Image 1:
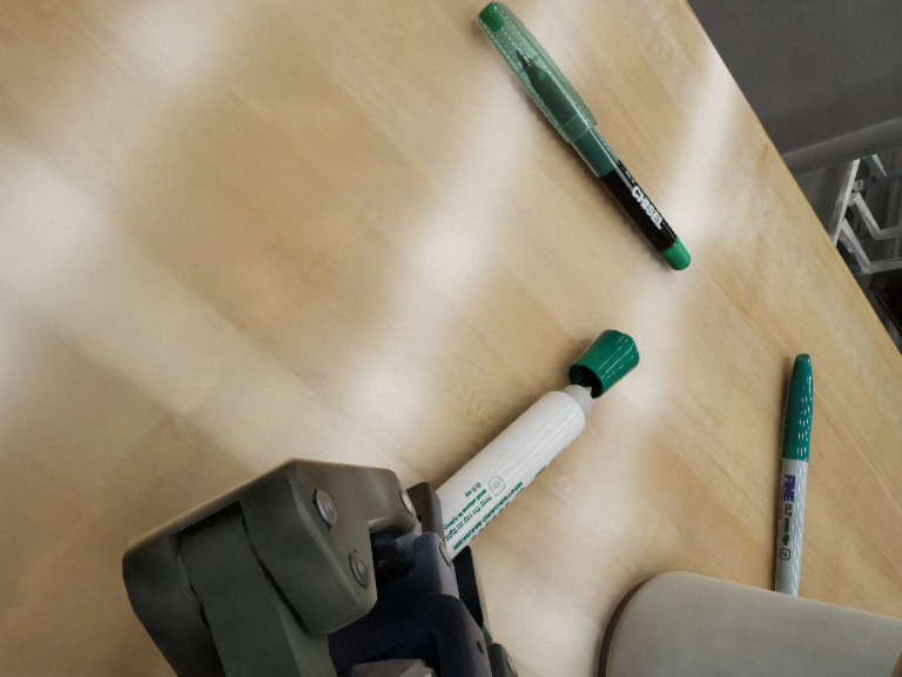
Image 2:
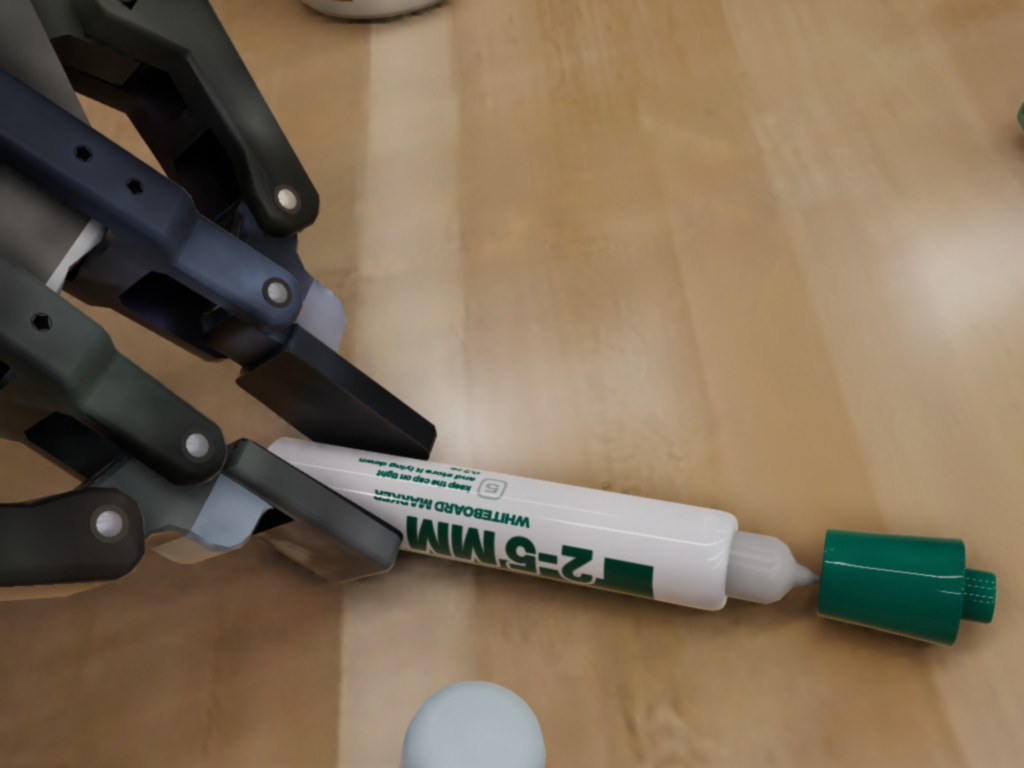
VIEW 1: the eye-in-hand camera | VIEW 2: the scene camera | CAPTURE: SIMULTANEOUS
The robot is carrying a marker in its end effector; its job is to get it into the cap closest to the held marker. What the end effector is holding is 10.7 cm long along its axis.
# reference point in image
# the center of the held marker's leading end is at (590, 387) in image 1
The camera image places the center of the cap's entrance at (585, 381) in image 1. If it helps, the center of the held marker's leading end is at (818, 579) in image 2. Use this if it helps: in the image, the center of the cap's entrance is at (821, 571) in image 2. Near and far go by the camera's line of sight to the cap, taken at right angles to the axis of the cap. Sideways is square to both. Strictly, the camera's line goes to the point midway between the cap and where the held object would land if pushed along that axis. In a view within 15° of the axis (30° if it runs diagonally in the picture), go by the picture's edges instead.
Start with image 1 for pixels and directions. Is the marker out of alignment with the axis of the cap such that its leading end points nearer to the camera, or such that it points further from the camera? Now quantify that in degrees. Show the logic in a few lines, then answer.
If it were straight, the marker would be seen about 52° from end-on
It's seen about 51° from end-on
Its back end leans 52 - 51 = 1° nearer to the camera, so its leading end points further from the camera
Answer: further, 1°
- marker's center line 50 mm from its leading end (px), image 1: (500, 471)
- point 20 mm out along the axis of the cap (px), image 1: (551, 413)
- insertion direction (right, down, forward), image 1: [0.68, -0.51, 0.53]
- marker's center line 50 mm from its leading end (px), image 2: (541, 528)
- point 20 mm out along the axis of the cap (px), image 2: (706, 553)
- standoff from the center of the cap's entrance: 0.3 mm
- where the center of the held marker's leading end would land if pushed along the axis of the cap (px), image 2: (820, 579)
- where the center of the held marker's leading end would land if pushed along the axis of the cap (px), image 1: (591, 387)
